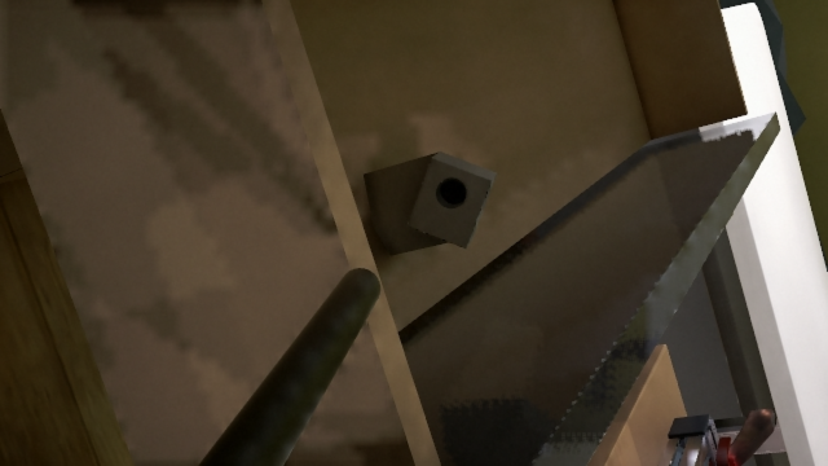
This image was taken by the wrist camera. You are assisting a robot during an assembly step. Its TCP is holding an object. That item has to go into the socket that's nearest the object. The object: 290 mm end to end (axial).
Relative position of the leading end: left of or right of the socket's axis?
right
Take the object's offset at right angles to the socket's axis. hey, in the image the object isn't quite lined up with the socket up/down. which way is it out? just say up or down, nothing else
up
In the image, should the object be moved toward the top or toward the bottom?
Bottom
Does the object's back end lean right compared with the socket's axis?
yes
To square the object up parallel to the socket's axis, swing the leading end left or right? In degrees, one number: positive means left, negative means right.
-3
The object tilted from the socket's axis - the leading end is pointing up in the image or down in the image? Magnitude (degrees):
up, 1°
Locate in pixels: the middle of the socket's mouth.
(451, 193)
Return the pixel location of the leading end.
(360, 287)
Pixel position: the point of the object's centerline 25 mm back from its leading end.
(338, 319)
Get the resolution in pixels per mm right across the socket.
2.2
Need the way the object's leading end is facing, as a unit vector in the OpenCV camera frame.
[0.12, -0.21, 0.97]
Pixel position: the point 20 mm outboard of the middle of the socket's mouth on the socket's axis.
(445, 200)
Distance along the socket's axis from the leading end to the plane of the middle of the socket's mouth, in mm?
Unclear from nearly end-on: probably 163 to 202 mm. A side view would help.
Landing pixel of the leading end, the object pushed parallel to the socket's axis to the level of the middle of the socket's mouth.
(455, 187)
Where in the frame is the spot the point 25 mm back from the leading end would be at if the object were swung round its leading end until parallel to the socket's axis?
(333, 317)
